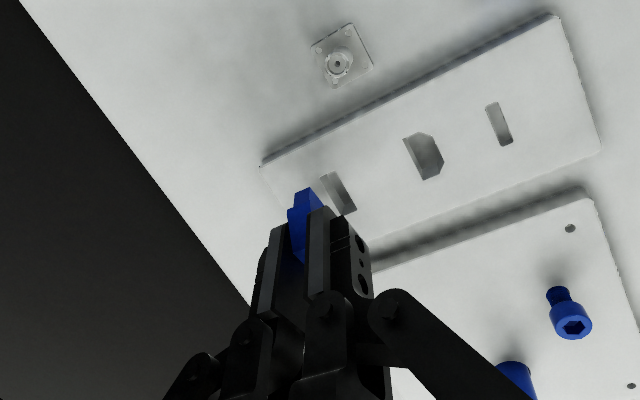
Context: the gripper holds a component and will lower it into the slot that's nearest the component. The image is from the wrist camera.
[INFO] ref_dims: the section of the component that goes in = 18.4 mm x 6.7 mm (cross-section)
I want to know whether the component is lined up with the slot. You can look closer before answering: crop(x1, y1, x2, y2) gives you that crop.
crop(240, 130, 370, 260)
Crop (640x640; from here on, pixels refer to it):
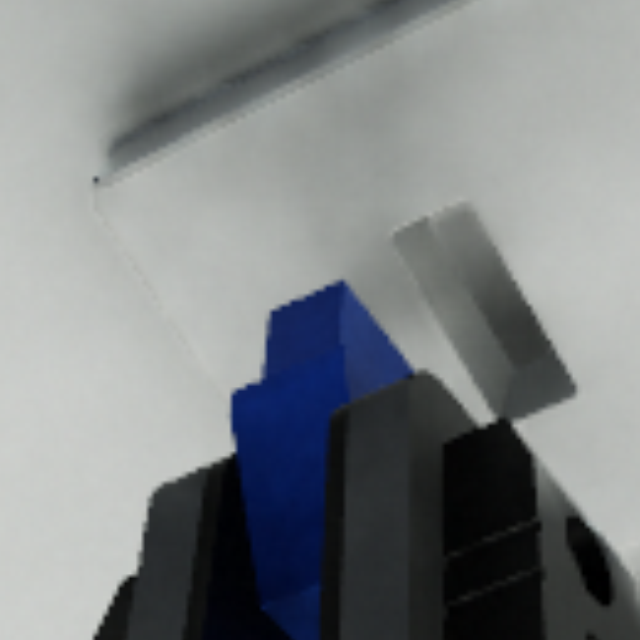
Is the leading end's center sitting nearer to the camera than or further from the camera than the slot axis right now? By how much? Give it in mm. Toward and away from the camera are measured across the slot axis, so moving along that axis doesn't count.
Further, 2.8 mm
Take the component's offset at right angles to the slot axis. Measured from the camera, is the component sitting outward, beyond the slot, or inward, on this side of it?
Outward
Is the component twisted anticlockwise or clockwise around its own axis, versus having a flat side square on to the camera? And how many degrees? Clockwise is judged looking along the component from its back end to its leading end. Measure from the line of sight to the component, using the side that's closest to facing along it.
Anticlockwise, 33.4°
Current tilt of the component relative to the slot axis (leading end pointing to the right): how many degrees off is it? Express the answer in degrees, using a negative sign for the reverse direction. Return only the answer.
-10.9
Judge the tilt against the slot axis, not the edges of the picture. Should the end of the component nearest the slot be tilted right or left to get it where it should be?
right
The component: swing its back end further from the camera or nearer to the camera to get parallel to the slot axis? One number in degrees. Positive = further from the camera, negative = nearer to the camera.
-12.3
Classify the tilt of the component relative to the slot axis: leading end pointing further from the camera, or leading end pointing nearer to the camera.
Nearer
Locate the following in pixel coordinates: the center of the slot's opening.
(484, 315)
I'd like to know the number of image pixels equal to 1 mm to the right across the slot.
12.2
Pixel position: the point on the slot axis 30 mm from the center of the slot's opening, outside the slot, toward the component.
(430, 506)
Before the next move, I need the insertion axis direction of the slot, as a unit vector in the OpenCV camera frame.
[0.16, -0.45, 0.88]
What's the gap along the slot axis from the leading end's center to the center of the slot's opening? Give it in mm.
10.2 mm
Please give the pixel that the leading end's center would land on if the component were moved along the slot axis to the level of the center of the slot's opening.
(389, 316)
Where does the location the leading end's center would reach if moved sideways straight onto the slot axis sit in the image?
(467, 373)
